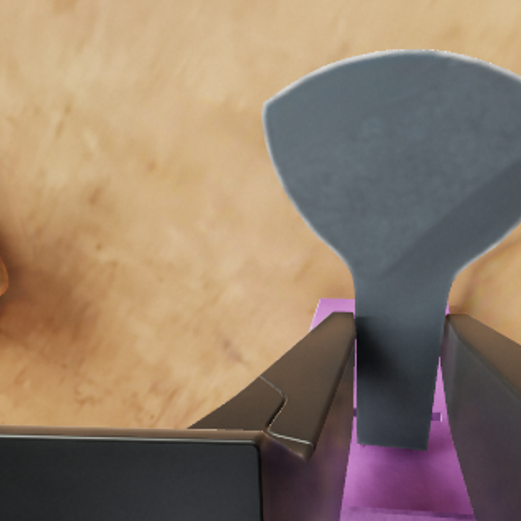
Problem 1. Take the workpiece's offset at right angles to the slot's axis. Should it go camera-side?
No.
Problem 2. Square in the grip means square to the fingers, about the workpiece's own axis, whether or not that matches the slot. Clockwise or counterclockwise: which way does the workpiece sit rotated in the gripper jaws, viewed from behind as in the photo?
Clockwise
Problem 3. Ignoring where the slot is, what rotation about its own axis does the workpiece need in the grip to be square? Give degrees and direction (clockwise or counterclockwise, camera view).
8.0° counterclockwise
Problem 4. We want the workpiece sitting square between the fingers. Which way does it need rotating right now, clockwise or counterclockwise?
It needs rotating counterclockwise, by 8.0°.
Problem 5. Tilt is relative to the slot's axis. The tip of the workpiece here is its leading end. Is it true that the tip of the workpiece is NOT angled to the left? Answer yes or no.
no
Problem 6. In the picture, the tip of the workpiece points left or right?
left
